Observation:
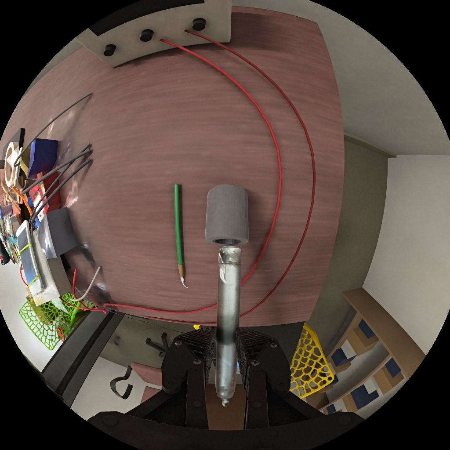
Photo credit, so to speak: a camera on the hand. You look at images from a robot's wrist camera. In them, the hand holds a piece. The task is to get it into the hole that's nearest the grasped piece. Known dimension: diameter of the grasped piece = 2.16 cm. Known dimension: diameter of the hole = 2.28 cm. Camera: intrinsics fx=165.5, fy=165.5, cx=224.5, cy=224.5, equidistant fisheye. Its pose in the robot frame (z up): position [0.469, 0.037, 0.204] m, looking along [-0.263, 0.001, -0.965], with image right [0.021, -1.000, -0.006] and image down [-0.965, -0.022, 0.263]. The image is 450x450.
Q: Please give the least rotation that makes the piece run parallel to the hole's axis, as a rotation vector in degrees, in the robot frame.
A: [0, 2, 0]
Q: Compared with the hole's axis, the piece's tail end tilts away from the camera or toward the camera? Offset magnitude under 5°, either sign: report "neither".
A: neither
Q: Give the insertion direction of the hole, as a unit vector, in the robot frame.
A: [0.84, 0.00, -0.54]
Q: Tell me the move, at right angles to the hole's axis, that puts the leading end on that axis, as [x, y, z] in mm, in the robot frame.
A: [2.8, 3.5, 4.3]
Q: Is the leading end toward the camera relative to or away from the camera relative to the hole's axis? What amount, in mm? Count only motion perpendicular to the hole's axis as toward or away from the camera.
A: Unclear from this view: probably between 7.0 mm toward and 13.0 mm away. A closer look or another angle would help.
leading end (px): (230, 247)
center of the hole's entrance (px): (226, 241)
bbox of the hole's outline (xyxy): [214, 238, 238, 243]
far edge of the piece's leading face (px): (230, 248)
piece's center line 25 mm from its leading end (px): (229, 272)
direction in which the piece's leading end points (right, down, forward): [0.03, -0.96, 0.27]
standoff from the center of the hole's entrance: 4.2 mm
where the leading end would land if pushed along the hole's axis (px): (230, 242)
